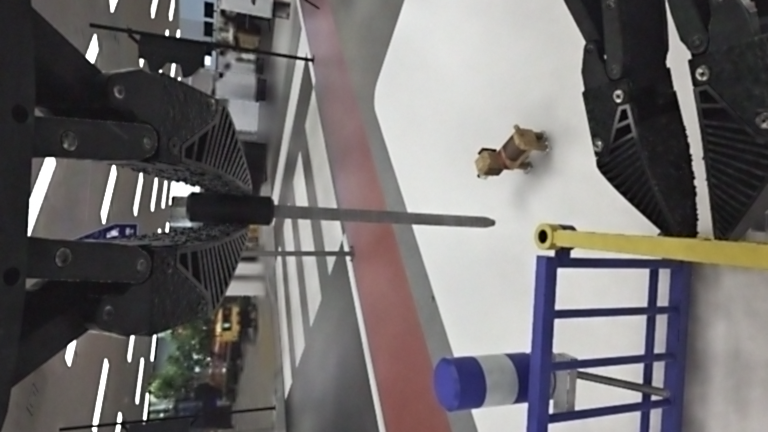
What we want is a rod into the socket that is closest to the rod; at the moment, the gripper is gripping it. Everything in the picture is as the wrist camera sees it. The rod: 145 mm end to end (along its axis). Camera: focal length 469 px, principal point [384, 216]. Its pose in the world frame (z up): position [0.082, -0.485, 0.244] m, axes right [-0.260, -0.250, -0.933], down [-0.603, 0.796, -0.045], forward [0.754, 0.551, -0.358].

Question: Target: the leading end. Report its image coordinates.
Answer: [493, 222]
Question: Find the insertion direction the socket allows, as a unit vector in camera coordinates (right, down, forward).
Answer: [0.93, 0.04, 0.36]
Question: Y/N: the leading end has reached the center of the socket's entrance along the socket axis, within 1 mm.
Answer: No
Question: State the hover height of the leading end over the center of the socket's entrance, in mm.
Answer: 26.9 mm
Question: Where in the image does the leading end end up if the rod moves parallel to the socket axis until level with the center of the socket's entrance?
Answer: [537, 224]
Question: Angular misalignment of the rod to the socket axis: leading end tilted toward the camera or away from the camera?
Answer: Toward
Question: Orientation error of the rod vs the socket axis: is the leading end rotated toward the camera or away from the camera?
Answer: Toward
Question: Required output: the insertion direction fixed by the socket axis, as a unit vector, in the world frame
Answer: [0.00, 0.00, -1.00]
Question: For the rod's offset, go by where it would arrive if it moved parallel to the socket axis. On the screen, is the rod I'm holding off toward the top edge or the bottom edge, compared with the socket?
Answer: top
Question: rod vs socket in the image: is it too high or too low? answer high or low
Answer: high
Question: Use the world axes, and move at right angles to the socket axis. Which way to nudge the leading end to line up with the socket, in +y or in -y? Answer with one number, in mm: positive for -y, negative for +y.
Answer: -1.9
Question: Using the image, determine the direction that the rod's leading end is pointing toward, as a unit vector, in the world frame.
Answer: [-0.05, -0.03, -1.00]
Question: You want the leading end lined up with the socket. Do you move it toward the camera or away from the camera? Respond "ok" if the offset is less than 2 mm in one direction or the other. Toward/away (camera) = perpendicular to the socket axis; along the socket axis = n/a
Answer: Toward
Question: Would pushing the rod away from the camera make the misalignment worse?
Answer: Yes
